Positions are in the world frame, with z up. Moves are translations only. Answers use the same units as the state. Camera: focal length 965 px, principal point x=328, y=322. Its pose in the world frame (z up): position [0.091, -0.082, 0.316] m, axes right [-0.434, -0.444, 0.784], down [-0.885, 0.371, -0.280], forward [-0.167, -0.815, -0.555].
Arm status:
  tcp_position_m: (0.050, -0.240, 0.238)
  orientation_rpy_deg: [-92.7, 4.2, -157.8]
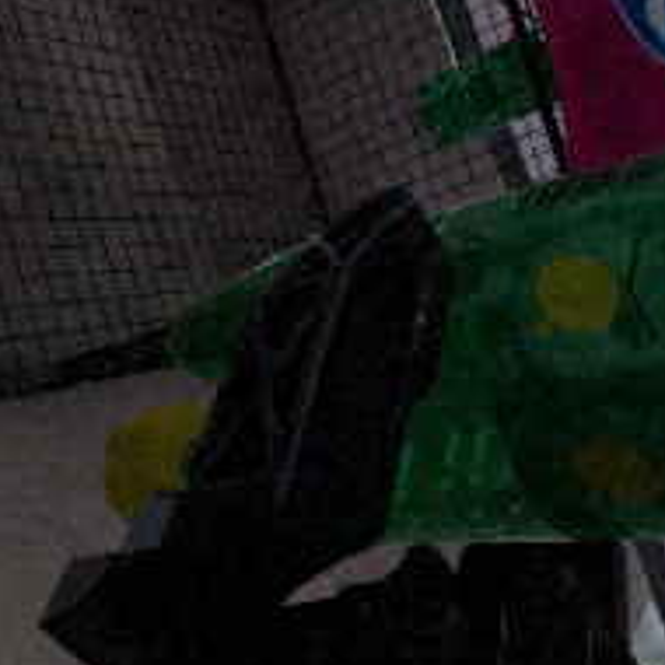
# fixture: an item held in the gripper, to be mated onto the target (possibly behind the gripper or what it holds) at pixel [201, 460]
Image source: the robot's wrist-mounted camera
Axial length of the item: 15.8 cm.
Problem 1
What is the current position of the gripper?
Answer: (0.050, -0.240, 0.238)
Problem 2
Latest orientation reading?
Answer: [-92.7, 4.2, -157.8]
